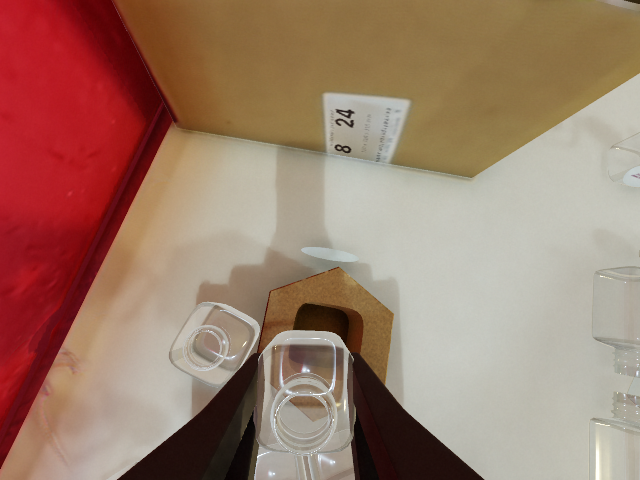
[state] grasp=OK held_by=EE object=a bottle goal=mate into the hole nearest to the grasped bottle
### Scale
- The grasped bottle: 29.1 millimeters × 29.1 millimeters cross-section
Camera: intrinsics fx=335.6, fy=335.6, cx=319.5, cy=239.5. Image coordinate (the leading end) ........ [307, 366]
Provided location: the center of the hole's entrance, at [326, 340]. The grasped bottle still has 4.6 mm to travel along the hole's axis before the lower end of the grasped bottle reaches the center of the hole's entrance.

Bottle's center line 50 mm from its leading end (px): [304, 408]
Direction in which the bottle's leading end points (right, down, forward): [-0.02, 0.16, 0.99]
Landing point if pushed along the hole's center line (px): [306, 365]
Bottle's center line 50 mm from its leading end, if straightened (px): [324, 398]
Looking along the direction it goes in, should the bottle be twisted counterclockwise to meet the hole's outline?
No.
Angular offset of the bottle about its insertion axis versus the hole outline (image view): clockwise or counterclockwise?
counterclockwise
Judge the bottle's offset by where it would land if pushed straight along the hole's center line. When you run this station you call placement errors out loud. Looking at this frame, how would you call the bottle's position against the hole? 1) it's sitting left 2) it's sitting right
1
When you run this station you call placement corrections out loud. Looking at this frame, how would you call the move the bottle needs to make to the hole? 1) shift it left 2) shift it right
2
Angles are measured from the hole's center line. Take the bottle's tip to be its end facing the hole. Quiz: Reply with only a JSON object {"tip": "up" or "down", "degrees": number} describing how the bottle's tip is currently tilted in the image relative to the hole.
{"tip": "up", "degrees": 3}
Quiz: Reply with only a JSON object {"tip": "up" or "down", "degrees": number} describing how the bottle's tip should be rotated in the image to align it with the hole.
{"tip": "down", "degrees": 3}
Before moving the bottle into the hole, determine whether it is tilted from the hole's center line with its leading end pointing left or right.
Right
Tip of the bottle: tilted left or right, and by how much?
Right by 6°
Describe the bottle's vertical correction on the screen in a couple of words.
Move it up
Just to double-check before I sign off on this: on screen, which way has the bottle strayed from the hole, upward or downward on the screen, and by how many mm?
Downward, 10 mm
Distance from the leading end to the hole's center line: 13 mm
